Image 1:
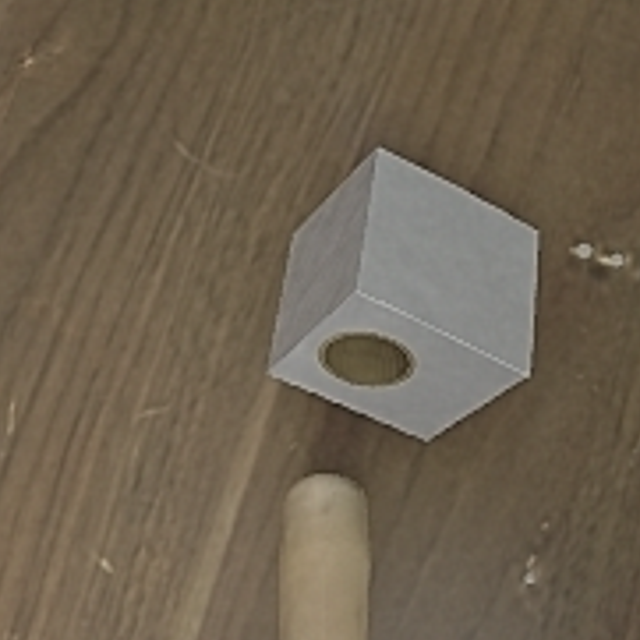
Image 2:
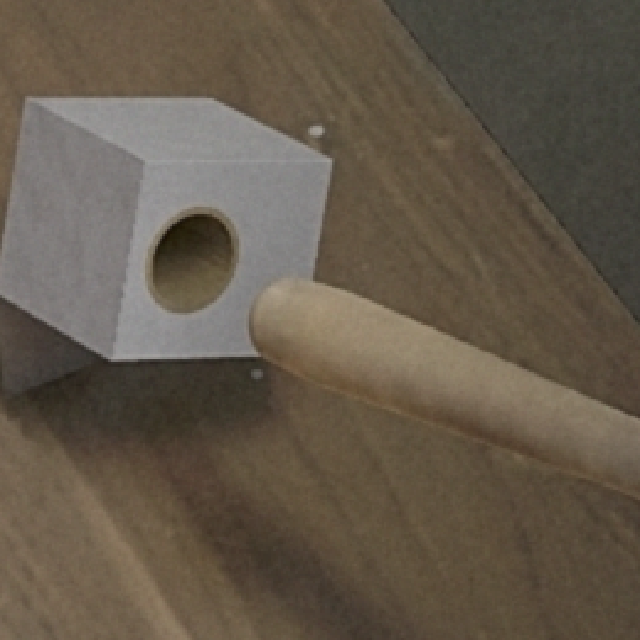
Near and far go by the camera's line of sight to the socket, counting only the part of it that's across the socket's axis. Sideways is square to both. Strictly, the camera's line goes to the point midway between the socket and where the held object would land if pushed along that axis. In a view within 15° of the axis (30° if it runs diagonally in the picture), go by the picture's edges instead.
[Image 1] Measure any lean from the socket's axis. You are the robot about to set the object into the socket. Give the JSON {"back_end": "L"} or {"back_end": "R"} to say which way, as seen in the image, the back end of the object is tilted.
{"back_end": "R"}
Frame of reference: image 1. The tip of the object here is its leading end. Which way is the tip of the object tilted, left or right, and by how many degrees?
Left, 7 degrees
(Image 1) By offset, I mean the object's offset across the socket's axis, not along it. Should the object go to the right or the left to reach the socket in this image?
The right
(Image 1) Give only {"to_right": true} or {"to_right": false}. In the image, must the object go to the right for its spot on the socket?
{"to_right": true}
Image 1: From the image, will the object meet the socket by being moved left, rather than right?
No
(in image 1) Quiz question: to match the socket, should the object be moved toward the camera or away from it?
Away from it
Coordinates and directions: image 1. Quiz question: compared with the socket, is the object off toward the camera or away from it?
Toward it
